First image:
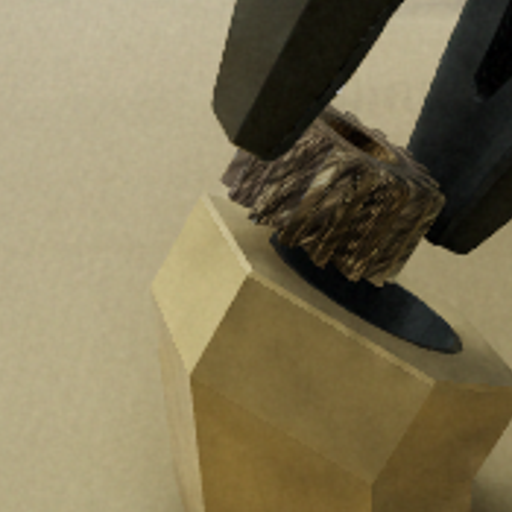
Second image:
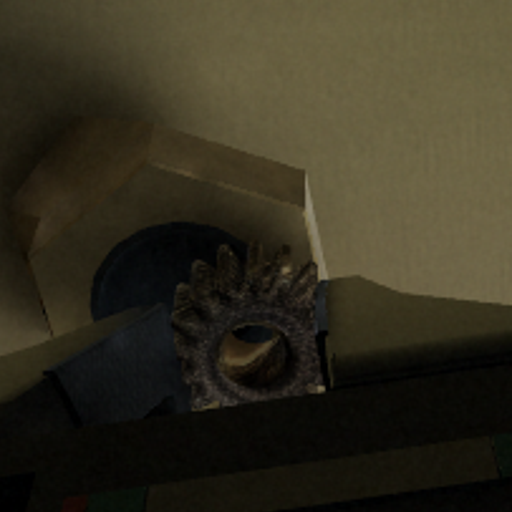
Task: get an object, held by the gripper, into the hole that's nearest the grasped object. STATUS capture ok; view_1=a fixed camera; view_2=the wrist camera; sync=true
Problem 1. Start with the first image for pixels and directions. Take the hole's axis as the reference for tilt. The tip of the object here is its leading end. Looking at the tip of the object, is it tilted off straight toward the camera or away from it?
Away
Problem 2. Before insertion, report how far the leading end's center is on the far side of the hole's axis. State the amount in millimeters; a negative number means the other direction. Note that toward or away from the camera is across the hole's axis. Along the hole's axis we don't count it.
-3.0
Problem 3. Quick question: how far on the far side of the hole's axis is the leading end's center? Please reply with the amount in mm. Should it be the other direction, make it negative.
-3.0
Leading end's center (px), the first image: [309, 227]
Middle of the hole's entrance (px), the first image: [367, 291]
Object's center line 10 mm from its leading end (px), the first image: [358, 146]
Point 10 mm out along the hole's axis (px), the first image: [414, 212]
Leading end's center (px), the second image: [255, 315]
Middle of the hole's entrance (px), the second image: [184, 305]
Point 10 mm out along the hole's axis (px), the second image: [179, 345]
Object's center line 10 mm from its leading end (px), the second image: [253, 351]
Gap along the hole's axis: 3.4 mm
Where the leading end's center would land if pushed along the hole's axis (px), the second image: [256, 302]
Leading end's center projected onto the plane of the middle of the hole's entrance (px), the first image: [293, 254]
